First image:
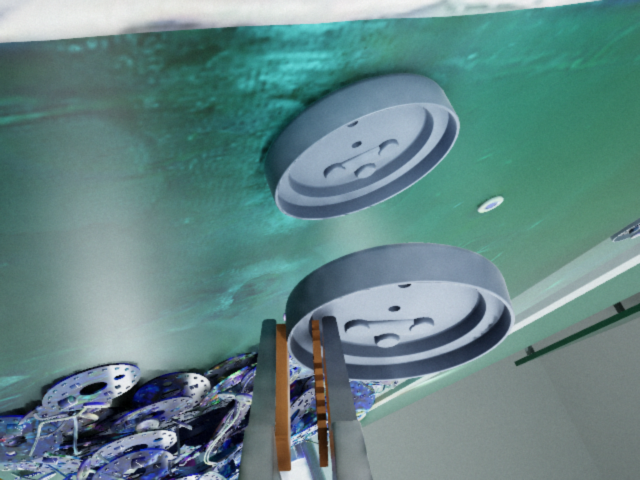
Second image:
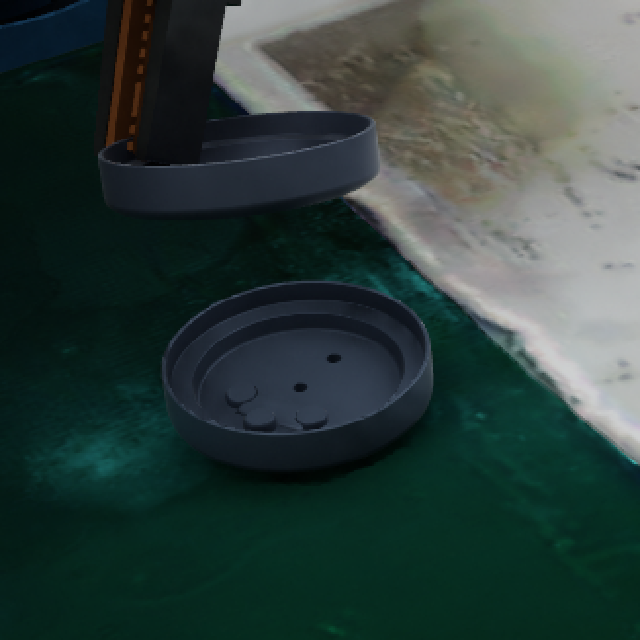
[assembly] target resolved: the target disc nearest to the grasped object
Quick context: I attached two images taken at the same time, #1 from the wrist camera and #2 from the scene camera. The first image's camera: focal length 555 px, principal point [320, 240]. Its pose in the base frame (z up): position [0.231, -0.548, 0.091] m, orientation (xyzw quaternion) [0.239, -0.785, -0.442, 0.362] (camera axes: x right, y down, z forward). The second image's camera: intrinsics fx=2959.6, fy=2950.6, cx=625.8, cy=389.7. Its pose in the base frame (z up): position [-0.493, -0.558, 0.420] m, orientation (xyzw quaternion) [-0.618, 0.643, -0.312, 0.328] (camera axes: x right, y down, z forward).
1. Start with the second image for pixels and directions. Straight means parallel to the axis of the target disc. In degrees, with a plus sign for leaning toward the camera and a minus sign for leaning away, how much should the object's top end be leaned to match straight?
+21°
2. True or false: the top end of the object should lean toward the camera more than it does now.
True
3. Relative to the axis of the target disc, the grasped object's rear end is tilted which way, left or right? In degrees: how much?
0 degrees
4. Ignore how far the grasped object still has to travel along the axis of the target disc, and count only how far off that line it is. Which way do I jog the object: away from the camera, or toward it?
toward
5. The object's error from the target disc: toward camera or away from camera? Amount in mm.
Away from camera, 6.8 mm.
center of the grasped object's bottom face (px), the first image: [392, 298]
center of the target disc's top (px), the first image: [368, 169]
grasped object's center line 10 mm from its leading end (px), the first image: [397, 329]
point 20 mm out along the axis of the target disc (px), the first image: [393, 222]
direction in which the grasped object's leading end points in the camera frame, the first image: [-0.07, -0.82, 0.57]
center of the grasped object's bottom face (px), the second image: [244, 193]
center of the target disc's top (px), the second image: [296, 354]
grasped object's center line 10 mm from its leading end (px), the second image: [238, 151]
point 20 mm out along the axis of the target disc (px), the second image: [287, 285]
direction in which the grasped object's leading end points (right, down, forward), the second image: [0.10, 0.96, 0.26]
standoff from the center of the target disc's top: 42.3 mm
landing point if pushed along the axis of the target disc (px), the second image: [264, 342]
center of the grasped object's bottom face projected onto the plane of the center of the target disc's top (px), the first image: [340, 180]
